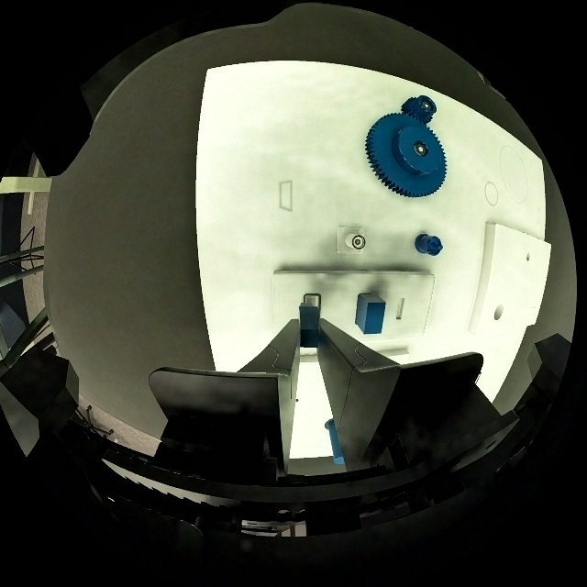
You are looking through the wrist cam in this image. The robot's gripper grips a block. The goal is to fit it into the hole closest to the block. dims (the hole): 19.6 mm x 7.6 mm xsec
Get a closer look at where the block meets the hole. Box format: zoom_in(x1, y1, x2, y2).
zoom_in(260, 270, 360, 370)
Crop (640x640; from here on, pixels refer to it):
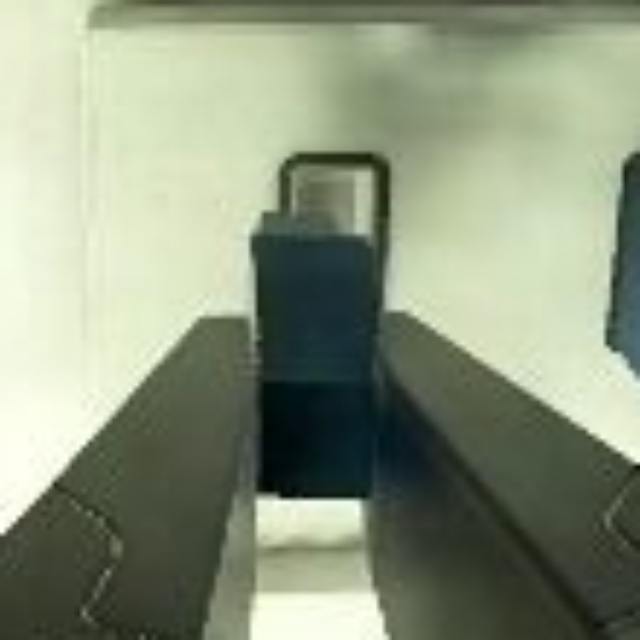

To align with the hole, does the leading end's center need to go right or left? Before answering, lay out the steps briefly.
Leading end at [290, 309], hole at [332, 262]
Gap along the axis ≈ 14.7 mm
Pushed straight in, it lands at [278, 248]
Its miss has a component of 48.6 px left
Scale that way ≈ 9.89 px/mm
Offset = 48.6 / 9.89 = 4.9 mm
Answer: right

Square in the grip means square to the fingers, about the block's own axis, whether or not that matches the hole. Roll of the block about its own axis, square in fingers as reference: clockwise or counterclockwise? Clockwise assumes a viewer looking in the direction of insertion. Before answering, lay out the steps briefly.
Across its leading end, its midline runs from [253, 307] to [327, 310]
Square in the fingers, that would run from [253, 309] to [327, 308]
So it's rolled about 3° clockwise
Answer: clockwise

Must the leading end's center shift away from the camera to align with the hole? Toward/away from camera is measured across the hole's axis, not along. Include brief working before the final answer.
Leading end at [290, 309], hole at [332, 262]
Gap along the axis ≈ 14.7 mm
Pushed straight in, it lands at [278, 248]
Its miss has a component of 26.6 px towards the camera
Scale that way ≈ 9.19 px/mm
Offset = 26.6 / 9.19 = 2.9 mm
Answer: yes

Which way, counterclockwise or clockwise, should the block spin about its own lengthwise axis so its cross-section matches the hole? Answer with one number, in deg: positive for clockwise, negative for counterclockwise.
-3

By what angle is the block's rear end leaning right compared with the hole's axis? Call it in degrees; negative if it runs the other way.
0
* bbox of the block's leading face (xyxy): [247, 210, 335, 401]
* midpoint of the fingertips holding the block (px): [290, 375]
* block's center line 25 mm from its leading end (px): [318, 439]
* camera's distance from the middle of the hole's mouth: 13.9 cm
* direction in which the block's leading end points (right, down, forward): [-0.03, -0.28, 0.96]
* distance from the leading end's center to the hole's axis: 5.7 mm
